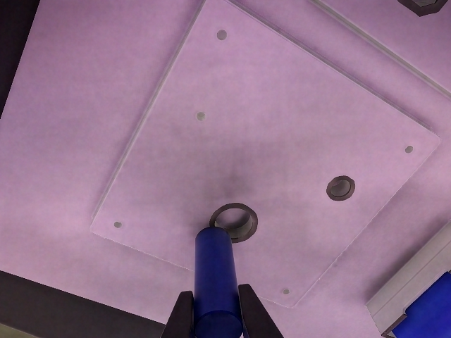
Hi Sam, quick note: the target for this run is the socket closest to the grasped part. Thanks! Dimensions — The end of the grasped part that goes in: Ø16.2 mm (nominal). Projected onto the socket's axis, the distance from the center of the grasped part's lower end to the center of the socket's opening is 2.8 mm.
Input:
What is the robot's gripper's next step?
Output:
Swing the grasped part's back end 4° away from the viewer, pivoting on its leading end. Shift the grasped part 10 mm to the right and 6 mm toward the viewer. Then guide it straight in.

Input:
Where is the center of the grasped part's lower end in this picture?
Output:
(213, 241)

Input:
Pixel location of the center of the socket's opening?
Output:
(233, 224)

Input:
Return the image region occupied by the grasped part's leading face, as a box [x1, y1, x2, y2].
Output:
[195, 225, 231, 255]

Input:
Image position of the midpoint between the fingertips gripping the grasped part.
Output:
(212, 296)

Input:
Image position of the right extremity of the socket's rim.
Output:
(253, 222)

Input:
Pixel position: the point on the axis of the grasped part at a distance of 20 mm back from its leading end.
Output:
(214, 270)

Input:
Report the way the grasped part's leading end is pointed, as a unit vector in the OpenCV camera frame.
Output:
[-0.06, -0.39, 0.92]

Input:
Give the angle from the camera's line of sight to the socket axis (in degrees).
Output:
36

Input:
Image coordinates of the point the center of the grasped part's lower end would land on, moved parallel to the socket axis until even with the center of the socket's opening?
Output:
(212, 237)

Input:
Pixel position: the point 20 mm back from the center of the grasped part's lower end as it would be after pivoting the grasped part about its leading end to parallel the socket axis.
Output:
(215, 273)
